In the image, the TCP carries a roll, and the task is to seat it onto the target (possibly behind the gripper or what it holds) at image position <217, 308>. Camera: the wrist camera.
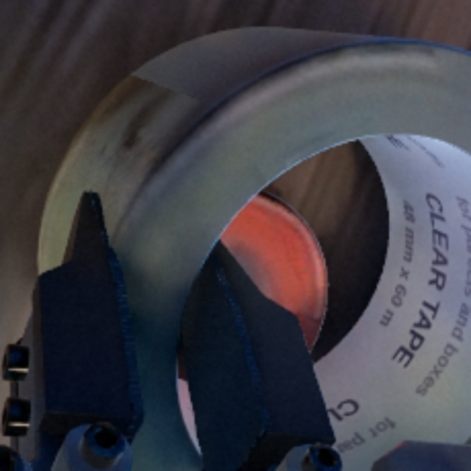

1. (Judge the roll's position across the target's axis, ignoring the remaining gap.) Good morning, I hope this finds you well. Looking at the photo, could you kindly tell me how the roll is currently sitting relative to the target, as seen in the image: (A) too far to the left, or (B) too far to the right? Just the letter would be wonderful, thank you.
B
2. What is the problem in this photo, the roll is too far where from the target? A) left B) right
B
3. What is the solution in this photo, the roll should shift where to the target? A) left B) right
A
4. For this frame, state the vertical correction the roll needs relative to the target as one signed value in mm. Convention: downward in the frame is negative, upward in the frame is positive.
-15.9 mm
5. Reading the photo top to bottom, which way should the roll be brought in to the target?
Toward the bottom
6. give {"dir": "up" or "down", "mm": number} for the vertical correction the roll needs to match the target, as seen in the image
{"dir": "down", "mm": 15.9}
